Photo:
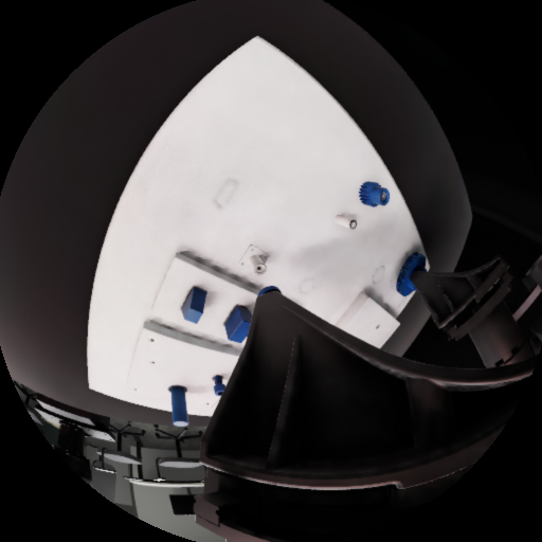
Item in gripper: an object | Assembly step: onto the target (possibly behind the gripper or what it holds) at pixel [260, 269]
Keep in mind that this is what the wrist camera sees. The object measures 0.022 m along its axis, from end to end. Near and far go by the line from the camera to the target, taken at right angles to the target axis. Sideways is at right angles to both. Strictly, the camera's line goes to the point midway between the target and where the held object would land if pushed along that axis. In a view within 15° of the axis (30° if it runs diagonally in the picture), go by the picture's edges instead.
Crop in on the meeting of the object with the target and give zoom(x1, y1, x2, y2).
zoom(210, 230, 320, 340)
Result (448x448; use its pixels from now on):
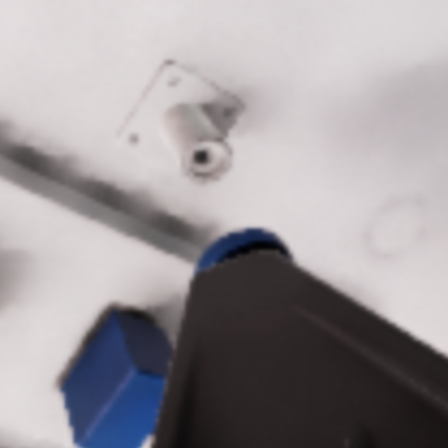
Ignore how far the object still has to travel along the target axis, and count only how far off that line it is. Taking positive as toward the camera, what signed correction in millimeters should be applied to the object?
+4.5 mm
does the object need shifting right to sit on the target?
yes
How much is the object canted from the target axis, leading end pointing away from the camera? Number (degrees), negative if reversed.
-4
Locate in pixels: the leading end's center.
(240, 268)
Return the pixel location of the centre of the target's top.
(208, 162)
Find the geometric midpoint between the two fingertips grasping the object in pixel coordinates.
(263, 289)
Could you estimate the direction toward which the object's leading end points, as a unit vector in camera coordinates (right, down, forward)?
[-0.36, -0.49, 0.79]
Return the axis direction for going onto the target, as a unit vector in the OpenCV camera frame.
[-0.35, -0.44, 0.83]
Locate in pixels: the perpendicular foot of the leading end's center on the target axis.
(255, 228)
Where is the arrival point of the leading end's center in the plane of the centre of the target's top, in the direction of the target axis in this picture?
(196, 198)
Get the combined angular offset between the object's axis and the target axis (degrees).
4 degrees
